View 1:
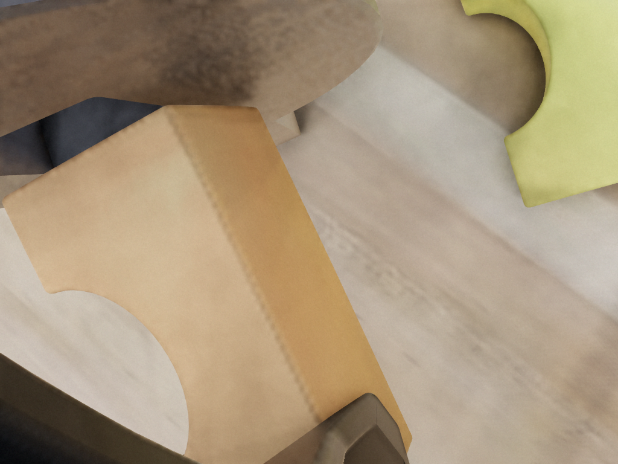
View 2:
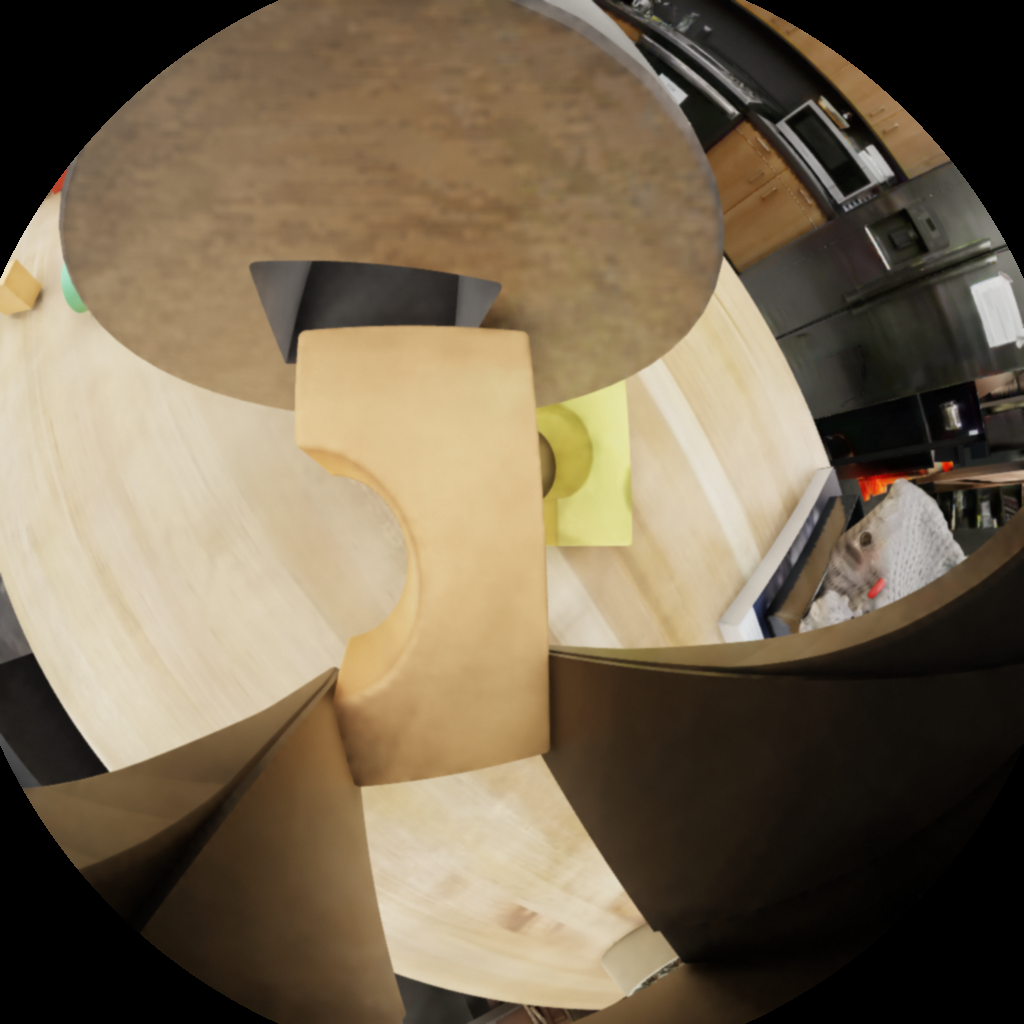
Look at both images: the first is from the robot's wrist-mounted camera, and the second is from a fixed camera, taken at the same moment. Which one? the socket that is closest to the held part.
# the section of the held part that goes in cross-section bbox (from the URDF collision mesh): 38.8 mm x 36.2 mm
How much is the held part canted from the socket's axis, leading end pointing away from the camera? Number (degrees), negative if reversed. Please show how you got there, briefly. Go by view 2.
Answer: If it were straight, the held part would be seen about 64° from end-on
It's seen about 69° from end-on
Its tail end leans 69 - 64 = 5° further from the camera, so its leading end points nearer to the camera
=> -5
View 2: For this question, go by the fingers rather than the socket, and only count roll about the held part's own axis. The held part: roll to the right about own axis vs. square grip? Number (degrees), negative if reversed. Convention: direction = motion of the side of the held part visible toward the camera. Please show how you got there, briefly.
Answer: Across its leading end, its midline runs from (315, 366) to (501, 363)
Square in the fingers, that would run from (314, 364) to (500, 364)
So it's rolled about 3° to the left
=> -3
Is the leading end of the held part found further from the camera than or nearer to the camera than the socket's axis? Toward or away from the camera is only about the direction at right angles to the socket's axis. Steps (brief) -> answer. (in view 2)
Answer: View 2: leading end at (409, 361), socket at (370, 326)
View 1: leading end at (136, 145), socket at (70, 142)
Let g be the gap along the axis, d the offset away from view 2's camera, and s the offset to the right in view 2
s ≈ 8.5 mm
In view 2 it looks 6.2 mm out along the axis: 0.86 g + 0.51 d - 0.03 s = 6.2
In view 1 it looks 11.2 mm across the axis (right is positive): 0.6 d + 0.8 s = 11.2
Solving: g = 3.2 mm, d = 7.3 mm
=> Further
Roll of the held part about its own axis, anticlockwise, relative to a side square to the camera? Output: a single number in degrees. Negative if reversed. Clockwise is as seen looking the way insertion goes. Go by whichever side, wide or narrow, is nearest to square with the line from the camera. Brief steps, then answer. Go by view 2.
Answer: Across its leading end, its midline runs from (315, 366) to (501, 363)
Square to the camera, that would run from (316, 368) to (503, 360)
So it's rolled about 4° clockwise
=> -4
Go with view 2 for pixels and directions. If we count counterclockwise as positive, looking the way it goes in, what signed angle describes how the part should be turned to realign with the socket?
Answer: -2°
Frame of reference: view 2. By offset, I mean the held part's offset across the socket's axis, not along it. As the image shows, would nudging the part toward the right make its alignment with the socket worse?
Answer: Yes
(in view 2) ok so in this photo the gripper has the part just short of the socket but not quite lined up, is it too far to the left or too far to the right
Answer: too far to the right
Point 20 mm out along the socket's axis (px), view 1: (104, 246)
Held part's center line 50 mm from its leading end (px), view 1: (247, 381)
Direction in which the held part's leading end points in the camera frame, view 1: [-0.42, -0.91, -0.06]
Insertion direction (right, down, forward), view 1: [-0.30, -0.95, -0.02]
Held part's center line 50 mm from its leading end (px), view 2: (424, 612)
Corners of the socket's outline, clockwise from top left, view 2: (246, 261), (505, 283), (452, 374), (285, 363)
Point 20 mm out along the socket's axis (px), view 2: (357, 428)
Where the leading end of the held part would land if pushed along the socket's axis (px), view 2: (411, 347)
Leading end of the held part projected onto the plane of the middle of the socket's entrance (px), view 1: (130, 128)
